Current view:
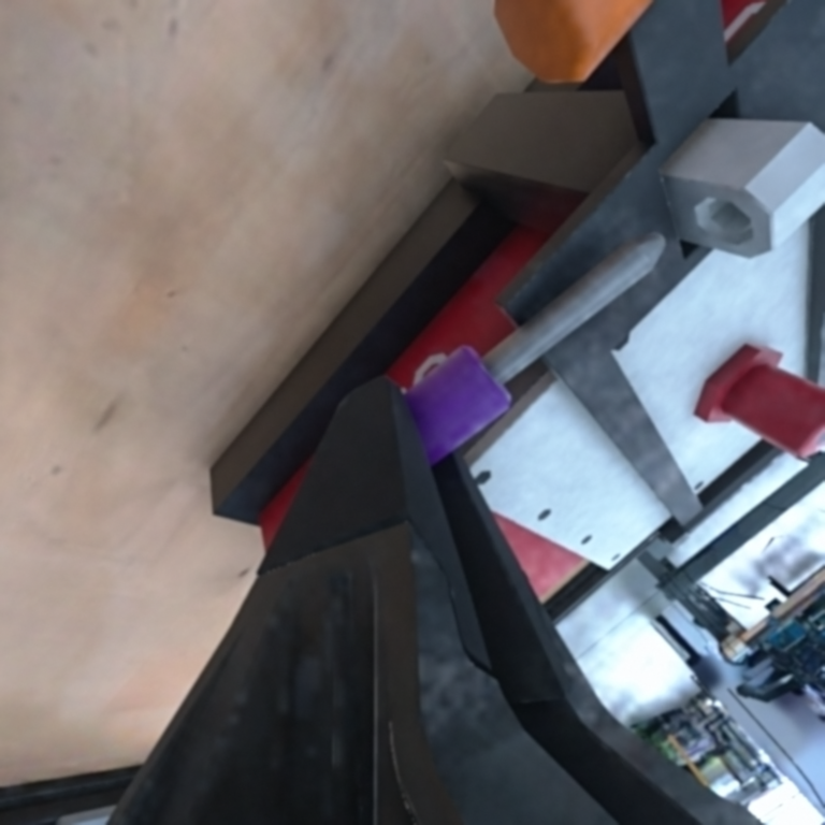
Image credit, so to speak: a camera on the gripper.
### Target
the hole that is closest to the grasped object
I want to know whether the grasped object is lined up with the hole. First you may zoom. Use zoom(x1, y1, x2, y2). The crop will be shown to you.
zoom(445, 60, 825, 440)
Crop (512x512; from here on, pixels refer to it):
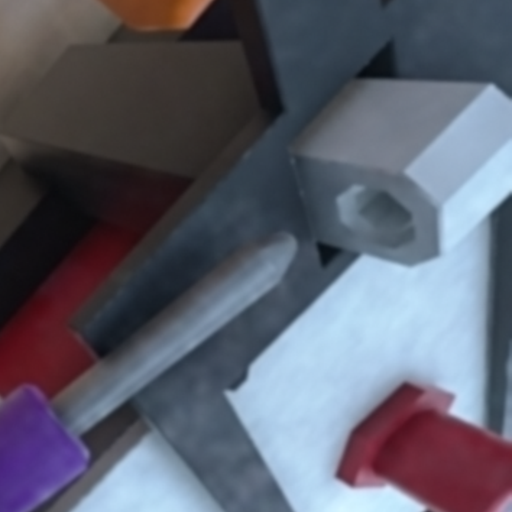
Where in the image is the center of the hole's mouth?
x=375, y=217
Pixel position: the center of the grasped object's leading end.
x=290, y=240
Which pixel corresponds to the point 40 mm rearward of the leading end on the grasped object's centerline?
x=28, y=446
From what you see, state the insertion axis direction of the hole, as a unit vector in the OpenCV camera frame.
[0.67, -0.72, -0.19]
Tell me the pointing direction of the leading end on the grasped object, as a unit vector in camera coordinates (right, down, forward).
[0.75, -0.60, -0.29]
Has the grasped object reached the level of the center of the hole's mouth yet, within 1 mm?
no
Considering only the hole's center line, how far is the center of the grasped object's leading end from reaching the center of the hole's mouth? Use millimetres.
10.9 mm
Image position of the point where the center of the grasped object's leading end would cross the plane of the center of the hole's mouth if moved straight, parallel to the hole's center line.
x=365, y=164
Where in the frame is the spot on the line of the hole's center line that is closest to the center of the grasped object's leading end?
x=306, y=286
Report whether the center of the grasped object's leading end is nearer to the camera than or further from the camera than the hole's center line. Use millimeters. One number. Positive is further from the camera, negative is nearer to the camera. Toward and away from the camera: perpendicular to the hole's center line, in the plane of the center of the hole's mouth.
-6.6
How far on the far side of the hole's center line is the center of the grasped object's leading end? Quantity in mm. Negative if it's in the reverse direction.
-6.6
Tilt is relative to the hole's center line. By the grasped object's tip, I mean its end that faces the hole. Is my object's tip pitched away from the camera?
No.
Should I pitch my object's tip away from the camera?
Yes.
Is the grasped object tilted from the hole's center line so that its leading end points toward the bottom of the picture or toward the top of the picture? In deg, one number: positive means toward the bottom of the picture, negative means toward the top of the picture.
8
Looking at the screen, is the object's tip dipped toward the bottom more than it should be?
Yes
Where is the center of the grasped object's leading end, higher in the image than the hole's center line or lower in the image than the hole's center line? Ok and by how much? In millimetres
higher, 5.4 mm
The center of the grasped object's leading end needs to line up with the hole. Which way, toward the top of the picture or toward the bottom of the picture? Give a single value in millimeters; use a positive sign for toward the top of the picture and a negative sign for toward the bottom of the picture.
-5.4
